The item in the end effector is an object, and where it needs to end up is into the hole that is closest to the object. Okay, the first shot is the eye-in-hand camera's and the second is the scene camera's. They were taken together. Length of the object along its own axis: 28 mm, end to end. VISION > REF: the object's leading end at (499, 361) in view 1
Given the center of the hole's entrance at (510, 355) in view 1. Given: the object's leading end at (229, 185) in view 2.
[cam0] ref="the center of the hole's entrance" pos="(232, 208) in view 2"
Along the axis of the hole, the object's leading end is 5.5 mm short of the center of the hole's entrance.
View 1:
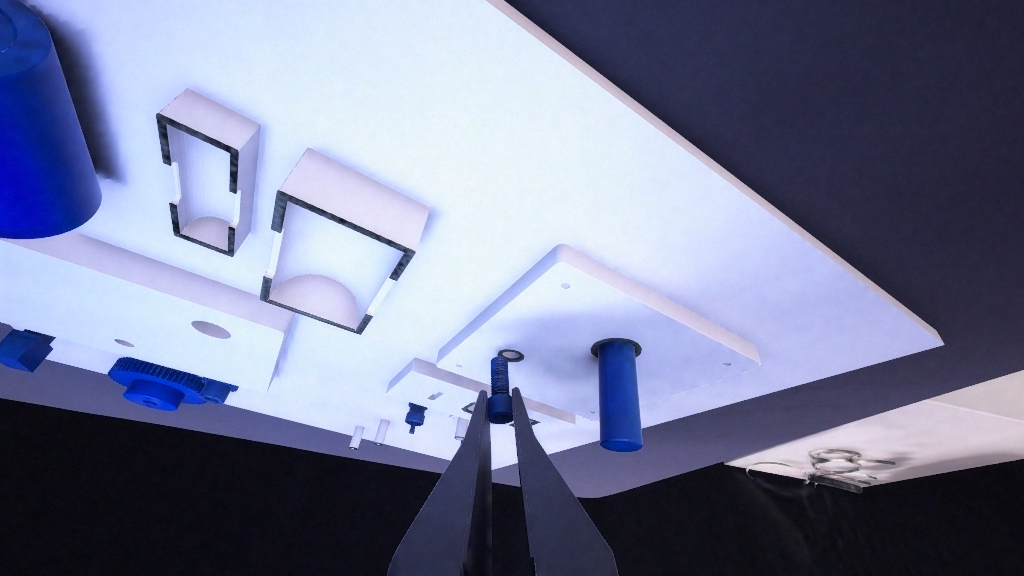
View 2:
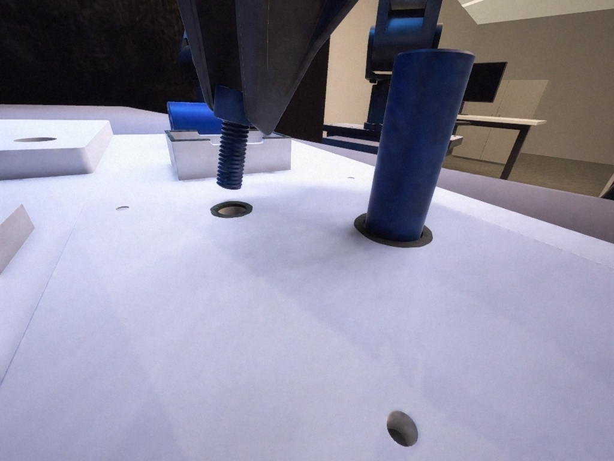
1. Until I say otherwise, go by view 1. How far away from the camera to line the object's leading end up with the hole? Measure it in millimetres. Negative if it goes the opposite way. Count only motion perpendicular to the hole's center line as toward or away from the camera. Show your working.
View 1: leading end at (499, 361), hole at (510, 355)
View 2: leading end at (229, 185), hole at (232, 208)
Let g be the gap along the axis, d the offset away from view 1's camera, and s the offset to the right in view 1
s ≈ -5.1 mm
In view 1 it looks 2.9 mm out along the axis: 0.89 g + 0.45 d + 0.01 s = 2.9
In view 2 it looks -0.2 mm across the axis (right is positive): -0.75 d + 0.66 s = -0.2
Solving: g = 5.5 mm, d = -4.2 mm
Answer: +4.2
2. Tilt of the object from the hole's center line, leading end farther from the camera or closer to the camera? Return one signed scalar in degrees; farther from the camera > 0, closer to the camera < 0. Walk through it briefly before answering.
Leading end at (499, 361)
20 mm back along its center line: (500, 400)
If it were straight, that would be at (493, 402)
The difference has a component of 2.0 px closer to the camera
At about 0.83 px/mm, that's 2.0 / 0.83 = 2.4 mm
Its back end leans asin(2.4 / 20) = 7° that way, so its leading end points farther from the camera
Answer: +7
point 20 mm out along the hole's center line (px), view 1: (506, 395)
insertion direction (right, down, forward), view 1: [0.11, -0.80, 0.59]
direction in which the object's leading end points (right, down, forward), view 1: [-0.05, -0.73, 0.68]
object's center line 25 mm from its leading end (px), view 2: (238, 102)
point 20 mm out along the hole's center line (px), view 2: (225, 142)
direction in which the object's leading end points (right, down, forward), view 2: [-0.24, 0.87, 0.43]
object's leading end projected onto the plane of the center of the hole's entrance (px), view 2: (230, 201)
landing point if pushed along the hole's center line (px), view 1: (500, 350)
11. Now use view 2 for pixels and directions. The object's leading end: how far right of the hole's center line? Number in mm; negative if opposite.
-0.1
